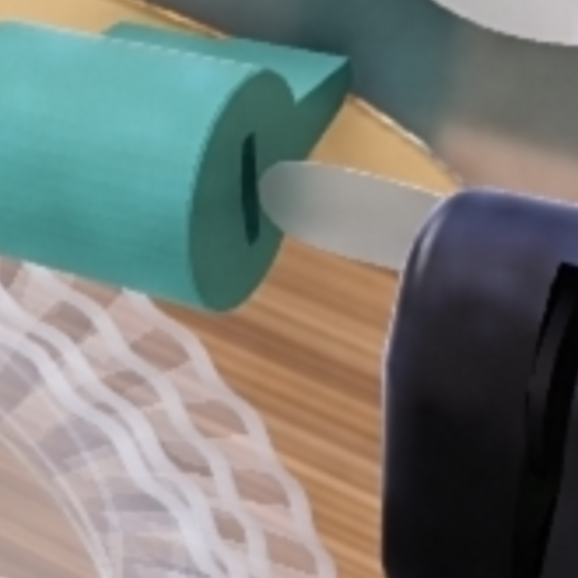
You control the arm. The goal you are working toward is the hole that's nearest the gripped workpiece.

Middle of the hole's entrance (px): [249, 192]
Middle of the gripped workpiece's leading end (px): [259, 193]
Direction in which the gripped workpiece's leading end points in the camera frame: [-0.87, -0.21, 0.44]
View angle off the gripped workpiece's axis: 60°
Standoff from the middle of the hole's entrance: 3 mm
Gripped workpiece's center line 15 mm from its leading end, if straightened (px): [350, 214]
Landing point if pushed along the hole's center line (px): [242, 189]
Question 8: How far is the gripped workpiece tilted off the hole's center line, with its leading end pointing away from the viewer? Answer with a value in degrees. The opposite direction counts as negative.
6
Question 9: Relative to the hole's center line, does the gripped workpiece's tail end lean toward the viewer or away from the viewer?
Toward
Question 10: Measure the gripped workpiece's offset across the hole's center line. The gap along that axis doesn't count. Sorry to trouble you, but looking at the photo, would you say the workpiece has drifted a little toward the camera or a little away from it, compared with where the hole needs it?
toward
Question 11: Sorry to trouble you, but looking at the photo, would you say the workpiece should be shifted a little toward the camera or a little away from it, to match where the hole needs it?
away
